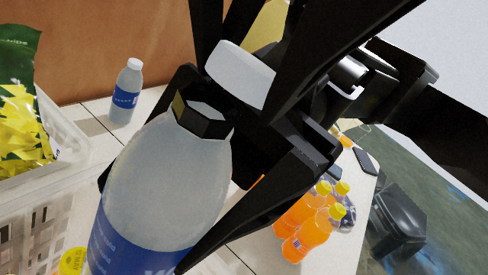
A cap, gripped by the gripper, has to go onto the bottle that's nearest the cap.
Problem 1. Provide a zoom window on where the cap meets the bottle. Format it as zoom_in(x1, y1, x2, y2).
zoom_in(140, 20, 310, 190)
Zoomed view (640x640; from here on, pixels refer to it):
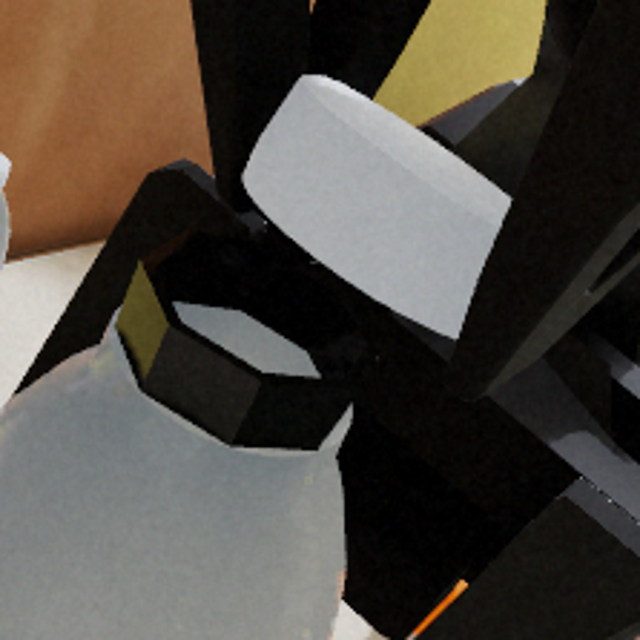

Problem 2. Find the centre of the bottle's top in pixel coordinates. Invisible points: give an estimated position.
[266, 306]

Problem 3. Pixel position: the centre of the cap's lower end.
[369, 255]

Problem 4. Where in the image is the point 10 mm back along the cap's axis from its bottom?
[424, 171]

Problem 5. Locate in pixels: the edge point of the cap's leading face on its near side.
[360, 290]

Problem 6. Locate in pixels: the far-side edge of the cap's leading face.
[376, 228]

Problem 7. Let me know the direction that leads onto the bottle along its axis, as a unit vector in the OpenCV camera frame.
[-0.45, 0.71, 0.54]

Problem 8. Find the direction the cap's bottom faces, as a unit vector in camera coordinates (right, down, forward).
[-0.55, 0.77, 0.33]

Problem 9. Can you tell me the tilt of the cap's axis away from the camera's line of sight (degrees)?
78 deg

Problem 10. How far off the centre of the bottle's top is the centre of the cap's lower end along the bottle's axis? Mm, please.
6.2 mm

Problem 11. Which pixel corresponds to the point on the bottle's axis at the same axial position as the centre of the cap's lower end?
[292, 254]

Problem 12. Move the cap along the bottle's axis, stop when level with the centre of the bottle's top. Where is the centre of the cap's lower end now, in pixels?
[343, 303]

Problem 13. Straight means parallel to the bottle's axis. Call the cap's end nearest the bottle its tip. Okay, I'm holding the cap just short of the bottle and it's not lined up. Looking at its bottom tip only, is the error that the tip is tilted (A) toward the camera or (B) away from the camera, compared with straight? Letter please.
A

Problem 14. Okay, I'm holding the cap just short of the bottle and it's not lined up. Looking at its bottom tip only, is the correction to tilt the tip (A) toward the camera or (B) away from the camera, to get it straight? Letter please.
B

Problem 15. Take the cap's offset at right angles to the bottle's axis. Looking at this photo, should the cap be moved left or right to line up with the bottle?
It should be moved left.

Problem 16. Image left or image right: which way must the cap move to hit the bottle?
Image left

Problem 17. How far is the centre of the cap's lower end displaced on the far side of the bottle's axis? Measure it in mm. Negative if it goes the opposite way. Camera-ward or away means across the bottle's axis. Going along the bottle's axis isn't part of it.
8.2

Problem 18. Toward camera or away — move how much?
8.2 mm toward the camera.

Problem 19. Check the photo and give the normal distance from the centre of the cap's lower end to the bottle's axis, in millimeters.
10.5 mm
